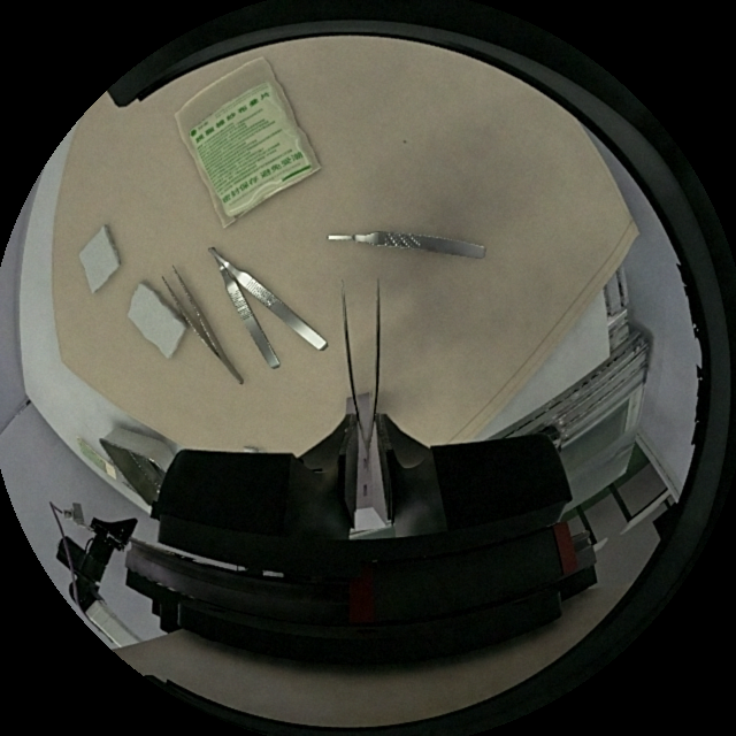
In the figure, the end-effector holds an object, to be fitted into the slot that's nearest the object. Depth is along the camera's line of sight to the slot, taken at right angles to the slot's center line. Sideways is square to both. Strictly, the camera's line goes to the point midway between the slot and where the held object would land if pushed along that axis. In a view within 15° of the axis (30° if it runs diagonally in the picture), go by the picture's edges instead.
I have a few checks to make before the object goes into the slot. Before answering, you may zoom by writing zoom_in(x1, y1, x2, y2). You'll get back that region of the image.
zoom_in(300, 410, 420, 530)
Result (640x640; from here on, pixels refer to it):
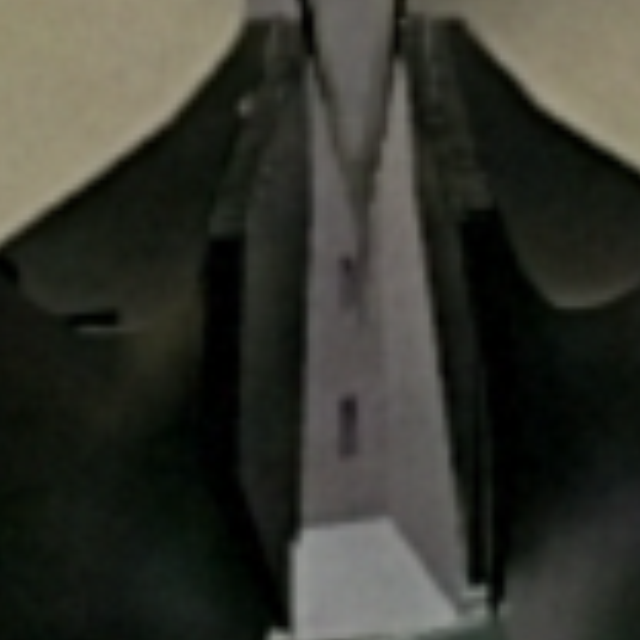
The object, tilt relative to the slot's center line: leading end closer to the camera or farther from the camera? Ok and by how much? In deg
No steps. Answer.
15° farther
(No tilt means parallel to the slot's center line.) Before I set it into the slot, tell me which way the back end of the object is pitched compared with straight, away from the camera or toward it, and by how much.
Toward the camera by 15°
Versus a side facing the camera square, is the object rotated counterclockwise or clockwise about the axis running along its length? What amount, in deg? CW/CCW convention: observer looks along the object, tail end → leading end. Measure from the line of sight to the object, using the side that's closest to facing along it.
Unclear from this view: probably between 15° clockwise and 14° counterclockwise. I'd look again from closer, or from another side.
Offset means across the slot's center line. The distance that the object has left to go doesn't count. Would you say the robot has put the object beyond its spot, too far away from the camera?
No
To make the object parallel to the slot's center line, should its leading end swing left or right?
Right
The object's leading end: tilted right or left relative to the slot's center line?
Left
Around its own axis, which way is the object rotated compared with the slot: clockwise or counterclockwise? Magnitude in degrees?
Can't tell exactly from this view: probably between 17° clockwise and 13° counterclockwise. A closer look or another angle would help.
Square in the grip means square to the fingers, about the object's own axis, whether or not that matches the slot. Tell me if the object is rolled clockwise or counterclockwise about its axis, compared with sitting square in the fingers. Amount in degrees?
Can't tell exactly from this view: probably between 12° clockwise and 18° counterclockwise. I'd look again from closer, or from another side.
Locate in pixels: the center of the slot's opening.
(346, 283)
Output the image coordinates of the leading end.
(364, 313)
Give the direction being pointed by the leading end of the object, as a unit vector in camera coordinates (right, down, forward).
[0.02, 0.75, 0.67]
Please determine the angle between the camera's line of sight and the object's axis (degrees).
26
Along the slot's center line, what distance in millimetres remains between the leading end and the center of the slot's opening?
1.4 mm
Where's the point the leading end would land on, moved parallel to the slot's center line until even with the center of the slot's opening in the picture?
(367, 319)
